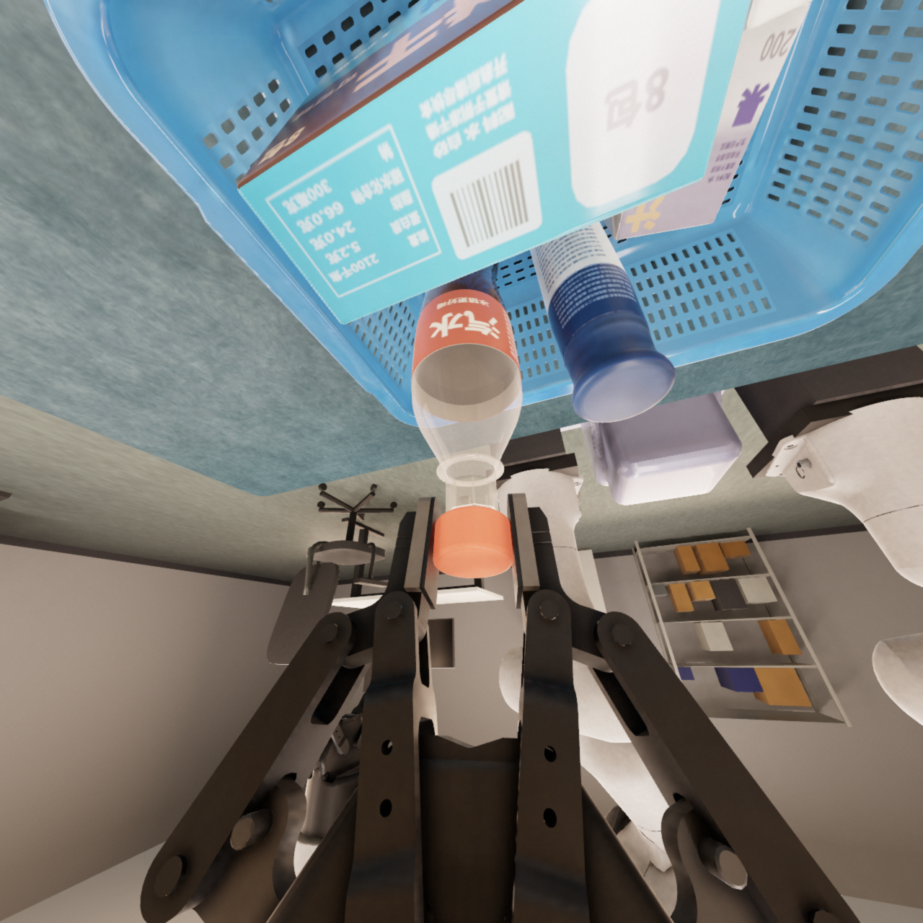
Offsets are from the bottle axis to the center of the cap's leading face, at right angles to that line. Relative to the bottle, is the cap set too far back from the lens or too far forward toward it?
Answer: Too far forward toward the lens, 15.0 mm.
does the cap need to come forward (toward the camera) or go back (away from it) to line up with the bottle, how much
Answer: back, 15.0 mm
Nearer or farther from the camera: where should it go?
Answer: farther
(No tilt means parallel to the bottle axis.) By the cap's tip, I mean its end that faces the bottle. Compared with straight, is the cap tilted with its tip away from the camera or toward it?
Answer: It's tilted with its tip away from the camera.
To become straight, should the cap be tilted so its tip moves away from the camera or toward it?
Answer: It should be tilted so its tip moves toward the camera.
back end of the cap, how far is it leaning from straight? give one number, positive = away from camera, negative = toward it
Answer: -10.7°
